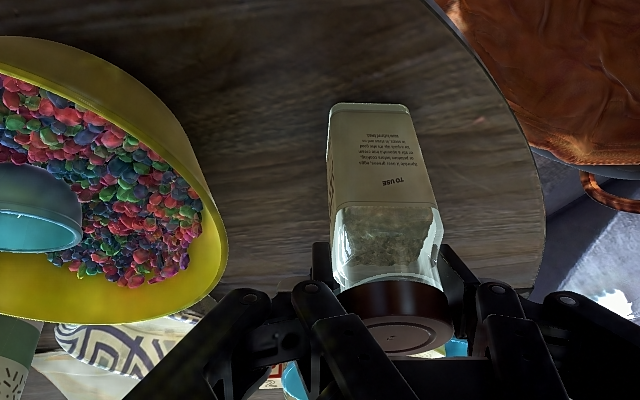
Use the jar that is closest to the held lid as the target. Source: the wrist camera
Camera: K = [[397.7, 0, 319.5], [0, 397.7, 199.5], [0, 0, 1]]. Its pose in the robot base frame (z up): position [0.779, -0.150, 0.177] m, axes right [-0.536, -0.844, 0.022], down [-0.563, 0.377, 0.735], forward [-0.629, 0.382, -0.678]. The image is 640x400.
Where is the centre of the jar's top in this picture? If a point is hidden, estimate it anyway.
(391, 299)

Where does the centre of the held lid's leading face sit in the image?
(387, 306)

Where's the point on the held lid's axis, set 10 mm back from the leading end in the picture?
(390, 332)

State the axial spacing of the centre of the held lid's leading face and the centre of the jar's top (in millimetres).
2 mm

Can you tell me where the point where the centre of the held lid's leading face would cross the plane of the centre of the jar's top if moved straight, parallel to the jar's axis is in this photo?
(386, 301)

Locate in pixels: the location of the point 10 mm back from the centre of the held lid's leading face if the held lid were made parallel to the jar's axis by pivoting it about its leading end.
(391, 331)

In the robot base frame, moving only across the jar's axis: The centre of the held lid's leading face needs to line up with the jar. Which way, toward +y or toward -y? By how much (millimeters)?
-y, 2 mm

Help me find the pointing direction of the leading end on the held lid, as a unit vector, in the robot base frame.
[0.05, -0.06, -1.00]

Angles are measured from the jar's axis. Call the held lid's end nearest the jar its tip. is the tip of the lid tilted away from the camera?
no

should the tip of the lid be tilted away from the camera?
yes

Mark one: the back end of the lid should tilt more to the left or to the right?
right

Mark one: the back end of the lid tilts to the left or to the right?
left

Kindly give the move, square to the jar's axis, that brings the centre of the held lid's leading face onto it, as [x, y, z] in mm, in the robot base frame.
[0.0, -2.2, 0.0]

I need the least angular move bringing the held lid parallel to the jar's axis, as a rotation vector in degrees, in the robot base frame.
[3, 3, 0]

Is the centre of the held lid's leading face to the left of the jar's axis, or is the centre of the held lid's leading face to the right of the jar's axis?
Left

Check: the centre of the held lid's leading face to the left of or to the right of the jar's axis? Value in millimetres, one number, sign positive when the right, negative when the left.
-2
